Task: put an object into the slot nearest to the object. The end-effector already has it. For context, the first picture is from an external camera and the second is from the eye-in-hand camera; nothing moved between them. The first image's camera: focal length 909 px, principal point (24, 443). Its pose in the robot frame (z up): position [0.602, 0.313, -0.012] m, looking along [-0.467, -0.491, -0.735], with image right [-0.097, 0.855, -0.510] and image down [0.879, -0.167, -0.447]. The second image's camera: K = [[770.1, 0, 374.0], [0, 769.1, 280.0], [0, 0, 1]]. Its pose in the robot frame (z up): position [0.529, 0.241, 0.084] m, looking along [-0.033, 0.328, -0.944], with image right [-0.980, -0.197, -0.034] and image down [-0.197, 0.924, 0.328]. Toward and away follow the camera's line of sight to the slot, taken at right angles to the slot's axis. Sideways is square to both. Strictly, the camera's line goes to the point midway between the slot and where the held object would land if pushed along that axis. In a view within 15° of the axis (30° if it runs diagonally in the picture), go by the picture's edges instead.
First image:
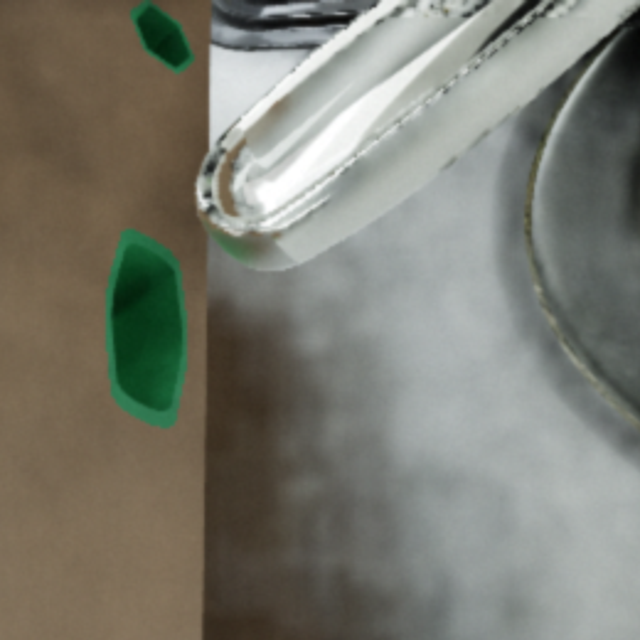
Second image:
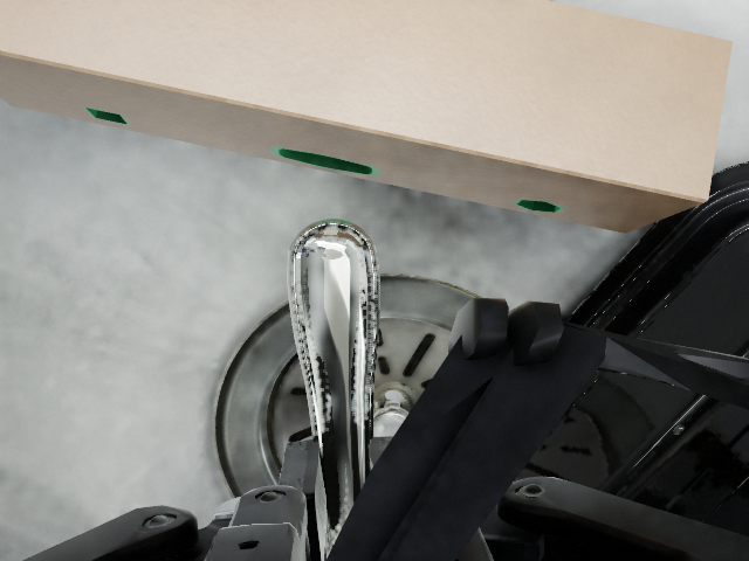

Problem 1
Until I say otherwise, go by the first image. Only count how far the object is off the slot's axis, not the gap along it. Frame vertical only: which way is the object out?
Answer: Toward the top

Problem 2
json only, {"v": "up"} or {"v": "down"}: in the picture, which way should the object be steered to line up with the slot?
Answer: {"v": "down"}

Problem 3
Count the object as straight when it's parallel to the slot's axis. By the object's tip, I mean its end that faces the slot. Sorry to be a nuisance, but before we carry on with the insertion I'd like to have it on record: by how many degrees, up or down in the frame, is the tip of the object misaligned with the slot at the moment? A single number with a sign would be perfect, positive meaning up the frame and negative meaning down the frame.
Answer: -2°

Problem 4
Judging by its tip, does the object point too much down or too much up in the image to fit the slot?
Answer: down

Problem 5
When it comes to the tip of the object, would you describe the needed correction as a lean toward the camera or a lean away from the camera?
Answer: Away

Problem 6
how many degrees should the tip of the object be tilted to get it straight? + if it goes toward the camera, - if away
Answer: -17°
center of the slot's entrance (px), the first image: (147, 324)
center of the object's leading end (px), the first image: (212, 231)
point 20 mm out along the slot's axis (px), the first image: (281, 235)
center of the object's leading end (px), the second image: (330, 218)
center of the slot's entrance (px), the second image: (325, 161)
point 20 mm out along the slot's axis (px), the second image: (308, 246)
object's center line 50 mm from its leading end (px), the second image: (342, 437)
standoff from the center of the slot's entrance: 13 mm
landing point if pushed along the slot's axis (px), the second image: (341, 162)
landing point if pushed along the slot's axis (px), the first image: (131, 289)

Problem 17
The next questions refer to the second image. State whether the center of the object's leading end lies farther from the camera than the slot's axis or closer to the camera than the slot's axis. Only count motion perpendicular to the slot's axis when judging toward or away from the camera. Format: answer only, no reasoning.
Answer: closer
